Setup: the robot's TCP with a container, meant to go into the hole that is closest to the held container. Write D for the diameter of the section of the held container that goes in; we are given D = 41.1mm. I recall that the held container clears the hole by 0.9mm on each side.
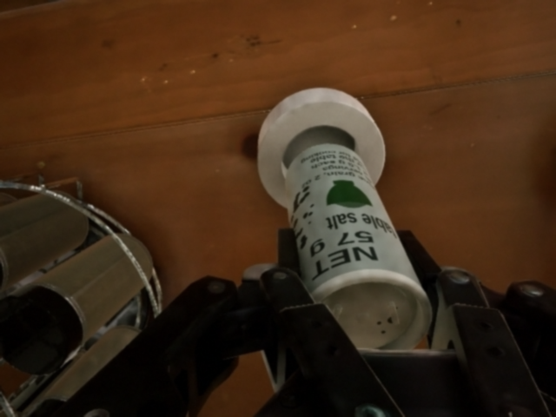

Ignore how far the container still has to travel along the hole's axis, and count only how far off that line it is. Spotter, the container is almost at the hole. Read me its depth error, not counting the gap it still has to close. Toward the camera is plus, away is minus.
-1.8 mm
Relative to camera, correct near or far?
Near
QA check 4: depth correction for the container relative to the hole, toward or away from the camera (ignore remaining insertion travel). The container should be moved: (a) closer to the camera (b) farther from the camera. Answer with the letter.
a
